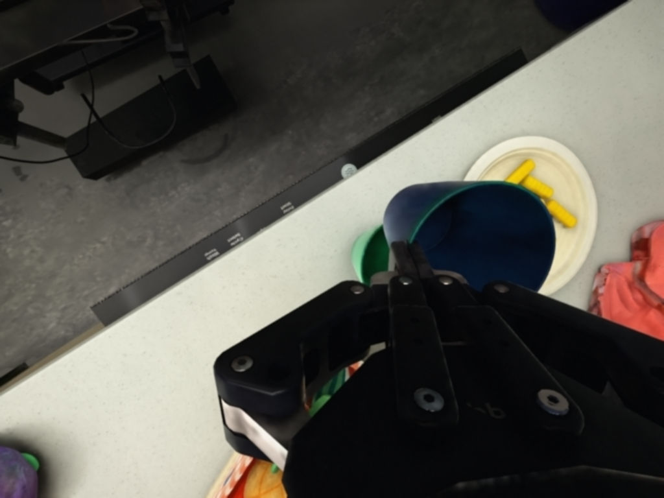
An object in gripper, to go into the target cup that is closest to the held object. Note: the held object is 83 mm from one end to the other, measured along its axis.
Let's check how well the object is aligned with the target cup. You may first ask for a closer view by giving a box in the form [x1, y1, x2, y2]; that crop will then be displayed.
[240, 70, 560, 390]
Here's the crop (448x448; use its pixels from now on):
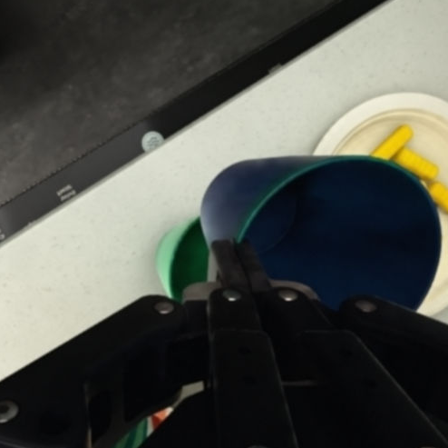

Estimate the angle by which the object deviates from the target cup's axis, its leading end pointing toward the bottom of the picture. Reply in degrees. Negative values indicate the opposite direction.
-14

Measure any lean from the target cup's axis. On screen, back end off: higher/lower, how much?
Lower, 14°

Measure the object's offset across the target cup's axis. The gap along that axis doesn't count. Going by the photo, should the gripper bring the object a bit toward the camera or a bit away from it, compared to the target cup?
A bit away from the camera, 11.4 mm.

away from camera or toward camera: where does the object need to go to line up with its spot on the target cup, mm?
away from camera, 11.4 mm
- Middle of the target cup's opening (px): (235, 274)
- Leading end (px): (248, 209)
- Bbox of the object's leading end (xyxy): [199, 158, 296, 257]
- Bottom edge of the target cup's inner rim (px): (221, 339)
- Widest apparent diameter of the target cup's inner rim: 133 px
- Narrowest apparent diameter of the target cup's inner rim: 122 px
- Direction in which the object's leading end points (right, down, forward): [-0.14, -0.33, 0.93]
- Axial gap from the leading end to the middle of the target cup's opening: 22.9 mm
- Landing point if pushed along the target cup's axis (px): (230, 208)
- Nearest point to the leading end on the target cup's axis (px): (254, 280)
